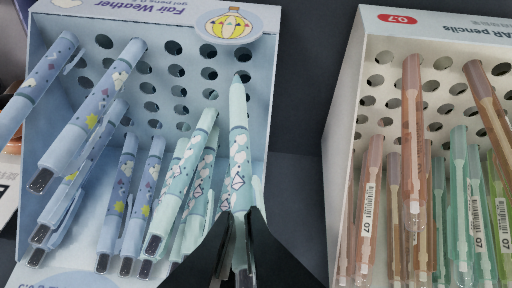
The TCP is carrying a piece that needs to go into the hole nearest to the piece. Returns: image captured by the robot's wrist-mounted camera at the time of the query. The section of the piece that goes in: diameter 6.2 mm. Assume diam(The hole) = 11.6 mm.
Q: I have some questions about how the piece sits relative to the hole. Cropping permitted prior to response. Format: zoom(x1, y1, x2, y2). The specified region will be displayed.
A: zoom(200, 40, 300, 140)
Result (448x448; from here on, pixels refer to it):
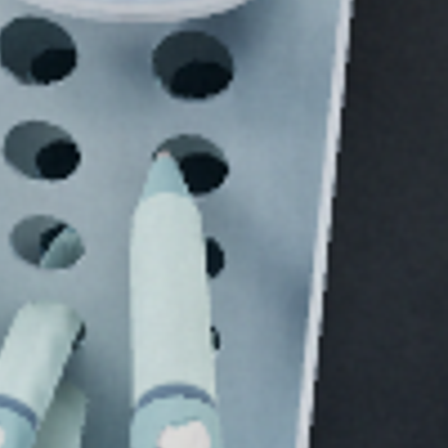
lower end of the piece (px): [163, 157]
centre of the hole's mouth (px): [190, 167]
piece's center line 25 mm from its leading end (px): [169, 274]
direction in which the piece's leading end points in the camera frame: [-0.07, -0.76, 0.65]
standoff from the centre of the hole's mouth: 2.8 mm
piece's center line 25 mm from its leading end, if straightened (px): [144, 266]
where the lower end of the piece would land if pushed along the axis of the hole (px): [165, 145]
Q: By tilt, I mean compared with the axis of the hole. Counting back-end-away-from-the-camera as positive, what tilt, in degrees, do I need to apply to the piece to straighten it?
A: -2 degrees
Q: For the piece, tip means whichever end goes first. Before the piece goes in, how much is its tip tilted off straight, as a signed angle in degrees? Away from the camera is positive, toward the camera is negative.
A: -2°
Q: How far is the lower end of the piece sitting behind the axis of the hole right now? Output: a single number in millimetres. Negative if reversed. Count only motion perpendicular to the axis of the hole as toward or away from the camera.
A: -3.1
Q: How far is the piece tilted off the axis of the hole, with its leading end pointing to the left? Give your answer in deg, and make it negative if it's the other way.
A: 8
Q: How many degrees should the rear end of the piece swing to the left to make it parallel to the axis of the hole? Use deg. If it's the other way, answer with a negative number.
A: 8
